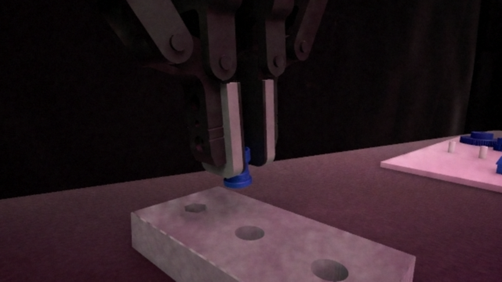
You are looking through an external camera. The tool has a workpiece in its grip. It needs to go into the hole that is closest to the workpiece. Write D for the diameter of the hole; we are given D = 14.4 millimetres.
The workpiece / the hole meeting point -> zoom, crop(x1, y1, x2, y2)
crop(170, 140, 290, 260)
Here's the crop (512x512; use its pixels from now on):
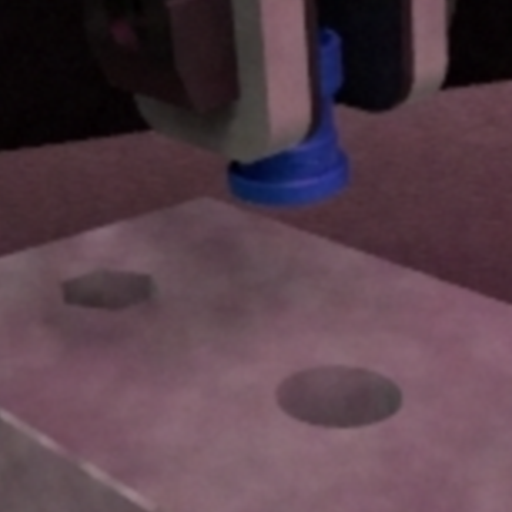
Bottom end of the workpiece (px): (289, 183)
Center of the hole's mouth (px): (338, 395)
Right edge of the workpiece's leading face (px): (350, 179)
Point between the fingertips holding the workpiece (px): (287, 43)
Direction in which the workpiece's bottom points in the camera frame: [0.06, 0.97, 0.24]
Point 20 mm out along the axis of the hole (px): (344, 226)
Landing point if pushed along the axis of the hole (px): (283, 406)
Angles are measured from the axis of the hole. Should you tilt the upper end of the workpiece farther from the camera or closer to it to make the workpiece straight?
farther
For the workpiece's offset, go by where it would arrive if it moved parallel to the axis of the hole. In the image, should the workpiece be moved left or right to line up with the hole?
Right
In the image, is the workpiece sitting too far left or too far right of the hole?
Left
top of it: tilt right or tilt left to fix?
right
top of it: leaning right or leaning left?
left
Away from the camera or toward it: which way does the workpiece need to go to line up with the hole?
away
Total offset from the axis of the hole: 6.7 mm
